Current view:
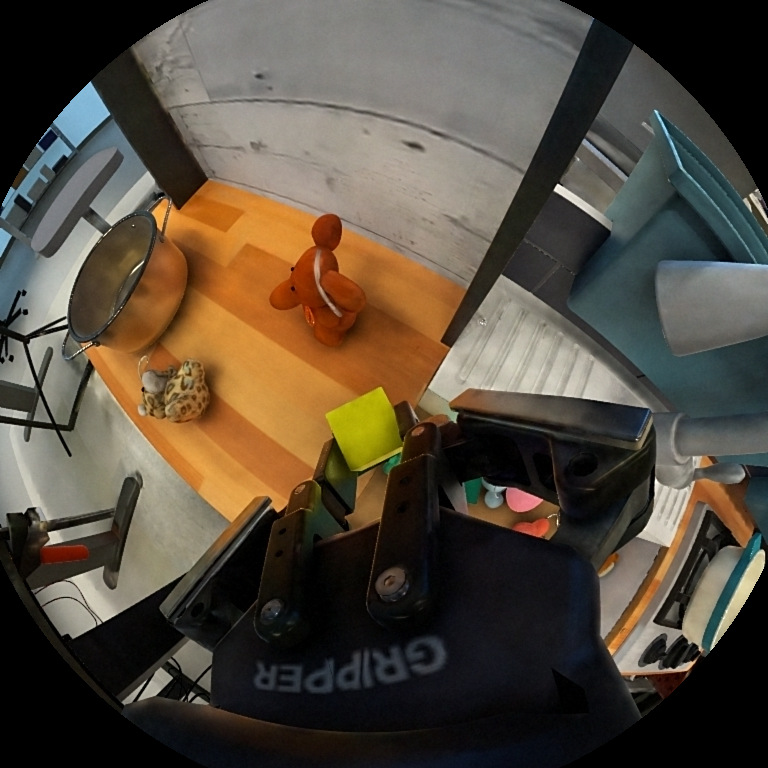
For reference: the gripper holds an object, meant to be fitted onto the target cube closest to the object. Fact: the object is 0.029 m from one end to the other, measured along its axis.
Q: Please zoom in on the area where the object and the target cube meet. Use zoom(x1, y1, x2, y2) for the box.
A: zoom(280, 350, 460, 530)
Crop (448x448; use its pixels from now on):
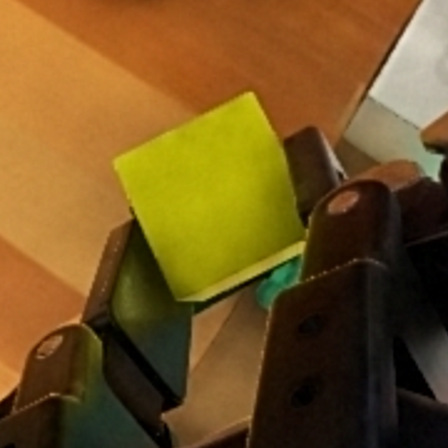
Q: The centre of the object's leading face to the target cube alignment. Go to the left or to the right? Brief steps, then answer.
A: Leading end at [232, 213], target cube at [213, 232]
Gap along the axis ≈ 6.3 mm
Pushed straight on, it lands at [233, 213]
Its miss has a component of 20.2 px to the right
Scale that way ≈ 4.41 px/mm
Offset = 20.2 / 4.41 = 4.6 mm
So: Left
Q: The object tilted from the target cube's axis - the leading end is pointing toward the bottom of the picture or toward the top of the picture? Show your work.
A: Leading end at [232, 213]
20 mm back along its center line: [220, 201]
If it were straight, that would be at [227, 214]
The difference has a component of 12.6 px toward the top of the picture
At about 5.23 px/mm, that's 12.6 / 5.23 = 2.4 mm
Its tail end leans asin(2.4 / 20) = 7° that way, so its leading end points toward the bottom of the picture
So: Down
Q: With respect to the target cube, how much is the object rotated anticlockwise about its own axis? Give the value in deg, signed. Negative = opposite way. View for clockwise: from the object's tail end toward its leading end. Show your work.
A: Across its leading end, its midline runs from [173, 243] to [292, 183]
Matched to the target cube, that would run from [174, 246] to [290, 180]
So it's rolled about 4° clockwise
So: -4
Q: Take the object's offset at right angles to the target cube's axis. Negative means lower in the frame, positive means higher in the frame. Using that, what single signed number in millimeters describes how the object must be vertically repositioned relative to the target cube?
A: -4.2 mm
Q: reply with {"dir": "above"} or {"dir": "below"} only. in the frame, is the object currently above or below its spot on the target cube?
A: {"dir": "above"}
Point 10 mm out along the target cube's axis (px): [210, 233]
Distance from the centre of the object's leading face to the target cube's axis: 6.2 mm
